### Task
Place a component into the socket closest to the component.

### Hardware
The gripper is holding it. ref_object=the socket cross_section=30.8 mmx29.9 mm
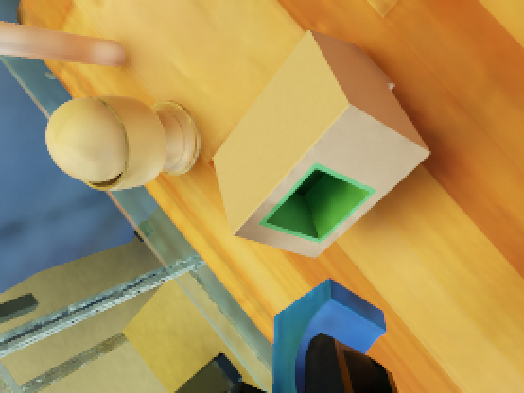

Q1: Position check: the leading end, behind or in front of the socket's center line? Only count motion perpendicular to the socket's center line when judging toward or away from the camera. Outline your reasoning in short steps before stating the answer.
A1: Leading end at [328, 312], socket at [318, 207]
Gap along the axis ≈ 37.0 mm
Pushed straight in, it lands at [301, 237]
Its miss has a component of 22.0 px away from the viewer
Scale that way ≈ 1.5 px/mm
Offset = 22.0 / 1.5 = 14.7 mm
=> behind
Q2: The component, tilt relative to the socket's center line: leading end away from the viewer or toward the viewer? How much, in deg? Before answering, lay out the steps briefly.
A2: Leading end at [328, 312]
10 mm back along its center line: [330, 335]
If it were straight, that would be at [336, 336]
The difference has a component of 2.4 px toward the viewer
At about 1.13 px/mm, that's 2.4 / 1.13 = 2.1 mm
Its back end leans asin(2.1 / 10) = 12° that way, so its leading end points away from the viewer
=> away, 12°
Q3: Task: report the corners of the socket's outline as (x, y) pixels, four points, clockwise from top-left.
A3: [315, 168], [370, 192], [320, 239], [265, 222]
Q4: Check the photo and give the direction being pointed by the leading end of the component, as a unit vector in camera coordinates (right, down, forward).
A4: [-0.01, -0.71, 0.70]
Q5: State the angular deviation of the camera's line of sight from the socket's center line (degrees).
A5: 51°
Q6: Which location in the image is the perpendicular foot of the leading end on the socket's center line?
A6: [349, 285]
